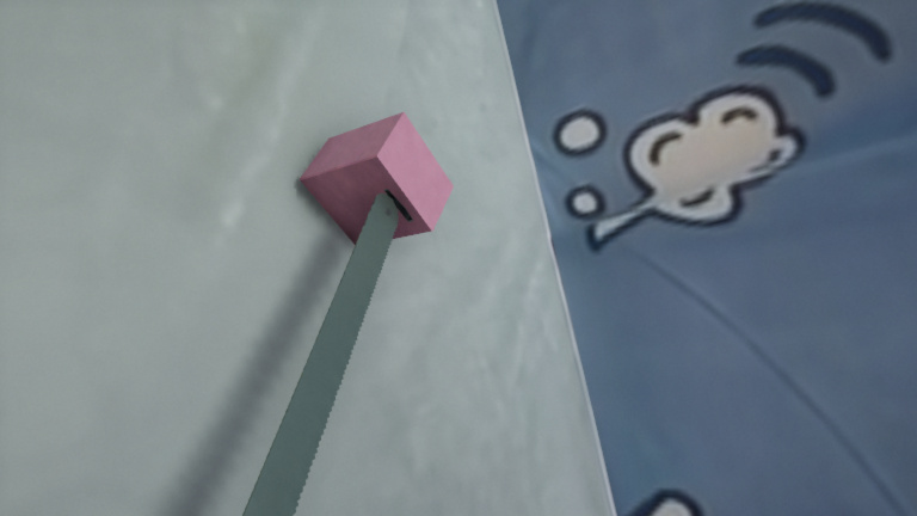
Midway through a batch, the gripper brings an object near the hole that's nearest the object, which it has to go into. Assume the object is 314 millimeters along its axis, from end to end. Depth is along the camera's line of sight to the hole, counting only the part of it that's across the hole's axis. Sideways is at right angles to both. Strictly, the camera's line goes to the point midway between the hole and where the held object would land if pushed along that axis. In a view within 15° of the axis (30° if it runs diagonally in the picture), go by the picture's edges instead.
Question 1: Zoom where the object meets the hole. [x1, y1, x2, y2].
[330, 150, 470, 290]
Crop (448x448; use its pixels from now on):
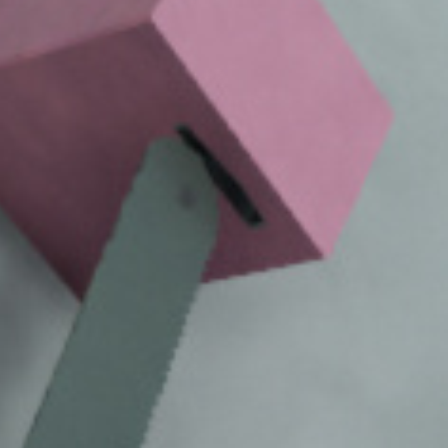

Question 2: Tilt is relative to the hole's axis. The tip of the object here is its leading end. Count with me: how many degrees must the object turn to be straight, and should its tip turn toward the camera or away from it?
6.9 degrees, toward the camera.

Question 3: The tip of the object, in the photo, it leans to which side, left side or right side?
left

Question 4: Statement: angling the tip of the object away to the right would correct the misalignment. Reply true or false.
true

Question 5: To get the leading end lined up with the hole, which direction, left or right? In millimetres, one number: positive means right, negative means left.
3

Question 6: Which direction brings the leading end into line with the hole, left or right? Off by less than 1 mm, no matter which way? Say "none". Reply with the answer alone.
right

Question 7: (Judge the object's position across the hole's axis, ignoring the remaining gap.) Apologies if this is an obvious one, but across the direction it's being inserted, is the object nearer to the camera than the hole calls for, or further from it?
nearer

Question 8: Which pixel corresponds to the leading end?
(197, 156)

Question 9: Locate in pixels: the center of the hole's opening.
(222, 176)

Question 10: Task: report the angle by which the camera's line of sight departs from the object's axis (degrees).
42.9 degrees

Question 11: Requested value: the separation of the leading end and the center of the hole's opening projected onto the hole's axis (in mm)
1 mm

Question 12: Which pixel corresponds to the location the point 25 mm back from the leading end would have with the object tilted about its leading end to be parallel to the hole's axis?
(95, 342)

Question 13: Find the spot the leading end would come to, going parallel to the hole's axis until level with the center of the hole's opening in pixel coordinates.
(202, 148)
